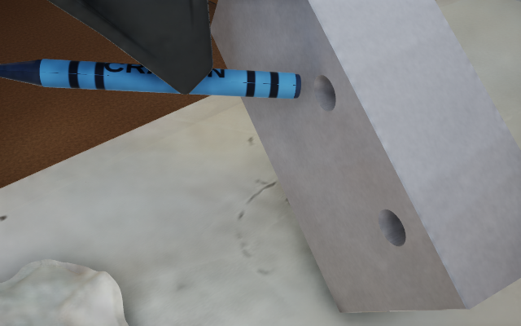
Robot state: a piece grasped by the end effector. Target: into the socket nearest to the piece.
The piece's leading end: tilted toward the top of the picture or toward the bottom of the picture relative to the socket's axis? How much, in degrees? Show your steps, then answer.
Leading end at (298, 86)
50 mm back along its center line: (131, 77)
If it were straight, that would be at (141, 136)
The difference has a component of 63.0 px toward the top of the picture
At about 3.64 px/mm, that's 63.0 / 3.64 = 17.3 mm
Its back end leans asin(17.3 / 50) = 20° that way, so its leading end points toward the bottom of the picture
Answer: Down, 20 degrees
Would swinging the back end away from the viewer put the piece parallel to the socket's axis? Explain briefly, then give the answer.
If it were straight, the piece would be seen about 62° from end-on
It's seen about 78° from end-on
Its back end leans 78 - 62 = 16° away from the viewer, so its leading end points toward the viewer
Answer: No
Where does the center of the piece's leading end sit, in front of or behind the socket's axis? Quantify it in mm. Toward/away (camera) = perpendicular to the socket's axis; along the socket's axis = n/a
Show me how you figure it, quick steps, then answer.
Leading end at (298, 86), socket at (324, 93)
Gap along the axis ≈ 6.2 mm
Pushed straight in, it lands at (315, 80)
Its miss has a component of 4.7 px away from the viewer
Scale that way ≈ 1.68 px/mm
Offset = 4.7 / 1.68 = 2.8 mm
Answer: Behind, 2.8 mm
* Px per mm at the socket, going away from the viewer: 1.7
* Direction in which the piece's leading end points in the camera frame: [0.99, 0.03, 0.14]
